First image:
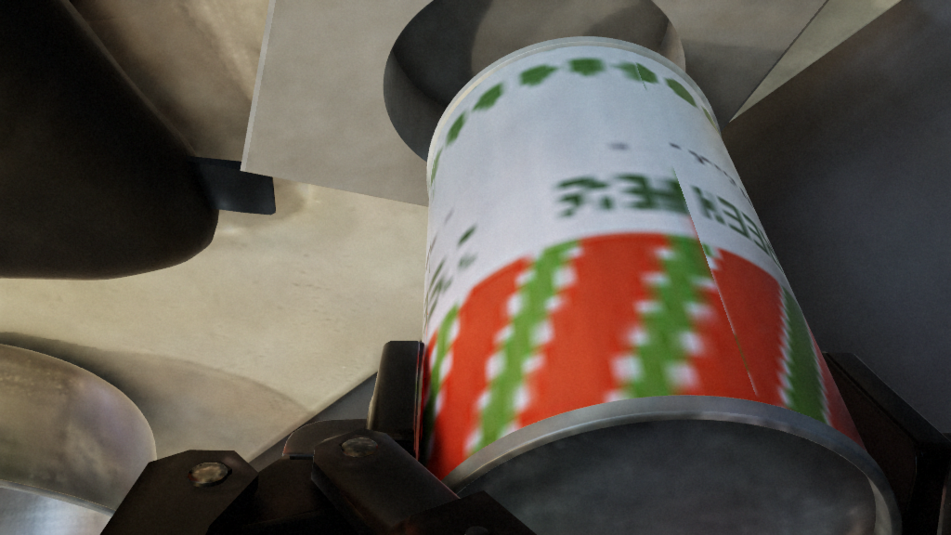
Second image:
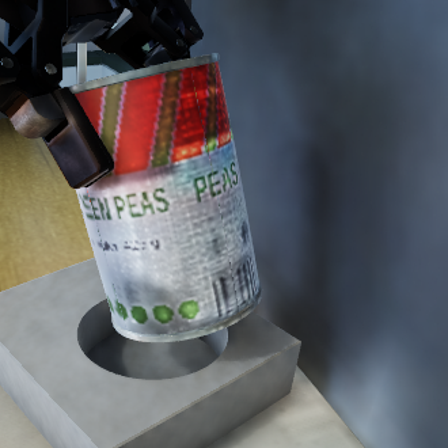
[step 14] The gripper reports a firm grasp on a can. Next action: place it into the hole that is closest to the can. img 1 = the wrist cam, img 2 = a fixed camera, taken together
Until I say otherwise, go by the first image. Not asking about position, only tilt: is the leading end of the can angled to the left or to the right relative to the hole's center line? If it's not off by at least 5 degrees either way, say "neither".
neither
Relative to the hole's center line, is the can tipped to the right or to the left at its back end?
Right
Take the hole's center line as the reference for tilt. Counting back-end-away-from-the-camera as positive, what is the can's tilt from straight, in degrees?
-17 degrees
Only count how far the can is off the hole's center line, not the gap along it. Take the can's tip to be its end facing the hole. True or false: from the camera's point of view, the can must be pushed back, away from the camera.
False
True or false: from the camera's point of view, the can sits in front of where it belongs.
False
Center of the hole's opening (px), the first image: [533, 93]
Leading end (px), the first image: [573, 173]
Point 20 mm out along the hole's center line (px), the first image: [538, 152]
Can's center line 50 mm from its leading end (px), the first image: [597, 302]
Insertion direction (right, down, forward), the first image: [-0.02, -0.82, 0.57]
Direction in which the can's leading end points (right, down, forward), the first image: [-0.01, -0.63, 0.78]
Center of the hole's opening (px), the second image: [152, 330]
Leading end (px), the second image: [186, 303]
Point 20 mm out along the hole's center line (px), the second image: [153, 296]
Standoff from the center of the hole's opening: 15.5 mm
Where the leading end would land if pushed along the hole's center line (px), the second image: [185, 328]
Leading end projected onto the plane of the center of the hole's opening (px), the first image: [568, 129]
